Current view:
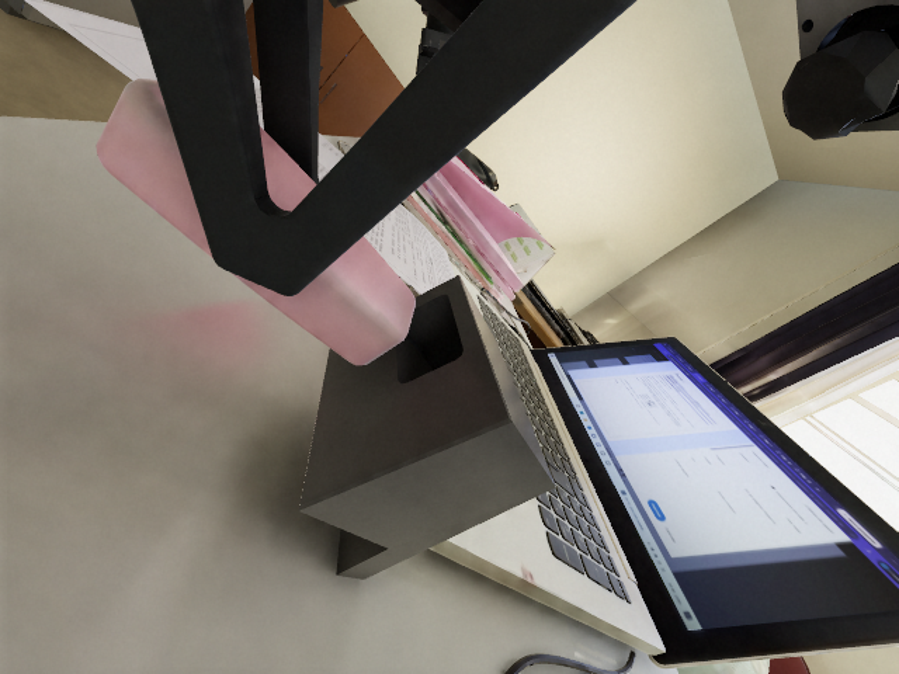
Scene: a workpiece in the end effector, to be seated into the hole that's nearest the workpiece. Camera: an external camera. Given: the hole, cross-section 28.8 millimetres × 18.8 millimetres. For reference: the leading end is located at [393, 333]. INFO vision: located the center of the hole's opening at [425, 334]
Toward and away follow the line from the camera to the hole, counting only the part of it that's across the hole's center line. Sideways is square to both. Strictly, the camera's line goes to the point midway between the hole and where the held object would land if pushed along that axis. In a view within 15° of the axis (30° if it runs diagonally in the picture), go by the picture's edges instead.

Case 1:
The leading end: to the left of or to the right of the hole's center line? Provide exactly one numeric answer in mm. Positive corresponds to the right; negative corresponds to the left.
-6.6
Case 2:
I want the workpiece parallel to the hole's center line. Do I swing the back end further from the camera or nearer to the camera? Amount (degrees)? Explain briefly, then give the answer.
If it were straight, the workpiece would be seen about 58° from end-on
It's seen about 71° from end-on
Its back end leans 71 - 58 = 13° further from the camera, so its leading end points nearer to the camera
So: nearer, 13°
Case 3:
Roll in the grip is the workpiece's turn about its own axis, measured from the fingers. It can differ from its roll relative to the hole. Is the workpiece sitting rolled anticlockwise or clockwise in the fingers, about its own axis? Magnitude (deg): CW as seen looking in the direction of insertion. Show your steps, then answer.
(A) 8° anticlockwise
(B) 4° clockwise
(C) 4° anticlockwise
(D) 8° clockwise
Across its leading end, its midline runs from [372, 347] to [415, 318]
Square in the fingers, that would run from [371, 350] to [415, 316]
So it's rolled about 8° clockwise
So: D
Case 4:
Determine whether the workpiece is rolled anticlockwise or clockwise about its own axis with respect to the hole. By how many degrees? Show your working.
Across its leading end, its midline runs from [372, 347] to [415, 318]
Matched to the hole, that would run from [371, 349] to [415, 316]
So it's rolled about 7° clockwise
So: clockwise, 7°
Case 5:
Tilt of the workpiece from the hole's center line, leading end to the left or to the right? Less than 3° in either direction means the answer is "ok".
right
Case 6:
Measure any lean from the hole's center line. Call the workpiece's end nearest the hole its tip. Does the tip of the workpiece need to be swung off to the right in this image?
No.
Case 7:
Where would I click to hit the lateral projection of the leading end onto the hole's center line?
[412, 317]
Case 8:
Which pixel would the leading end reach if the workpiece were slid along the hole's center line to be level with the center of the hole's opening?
[407, 350]
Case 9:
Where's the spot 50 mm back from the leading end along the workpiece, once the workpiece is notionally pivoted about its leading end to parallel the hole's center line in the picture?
[227, 138]
